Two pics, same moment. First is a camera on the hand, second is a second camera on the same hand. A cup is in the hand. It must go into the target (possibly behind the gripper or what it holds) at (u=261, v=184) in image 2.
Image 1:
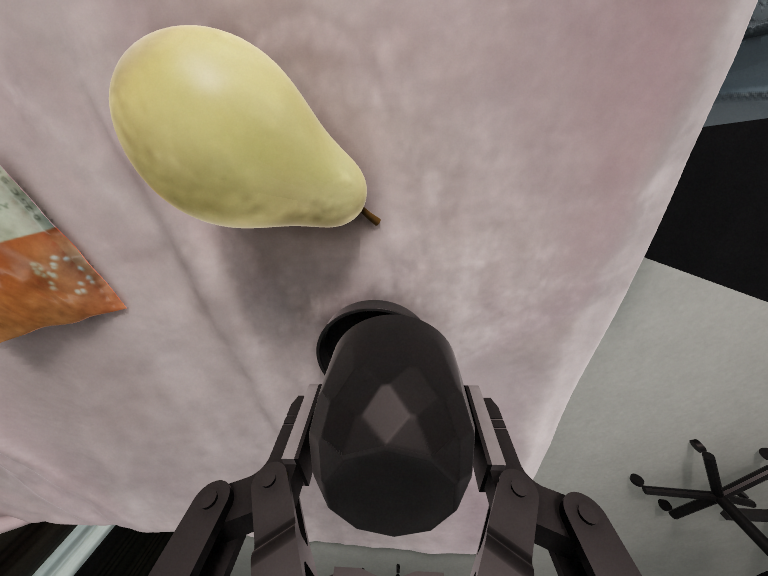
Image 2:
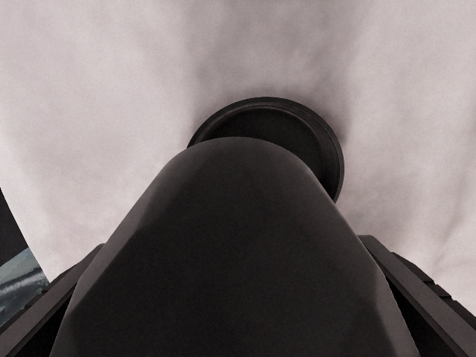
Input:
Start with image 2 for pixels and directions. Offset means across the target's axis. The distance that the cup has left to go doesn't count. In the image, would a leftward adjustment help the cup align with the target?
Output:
No
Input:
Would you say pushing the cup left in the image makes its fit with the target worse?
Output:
Yes
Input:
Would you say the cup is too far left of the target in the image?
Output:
Yes
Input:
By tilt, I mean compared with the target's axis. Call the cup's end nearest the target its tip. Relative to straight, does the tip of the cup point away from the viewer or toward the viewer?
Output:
toward
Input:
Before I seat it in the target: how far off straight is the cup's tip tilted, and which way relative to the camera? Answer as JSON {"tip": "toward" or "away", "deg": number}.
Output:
{"tip": "toward", "deg": 5.6}
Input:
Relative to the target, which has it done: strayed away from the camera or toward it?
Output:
away
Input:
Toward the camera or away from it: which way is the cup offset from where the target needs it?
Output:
Away
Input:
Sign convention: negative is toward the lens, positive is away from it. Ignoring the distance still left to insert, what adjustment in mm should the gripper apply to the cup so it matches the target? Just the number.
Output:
-7.7
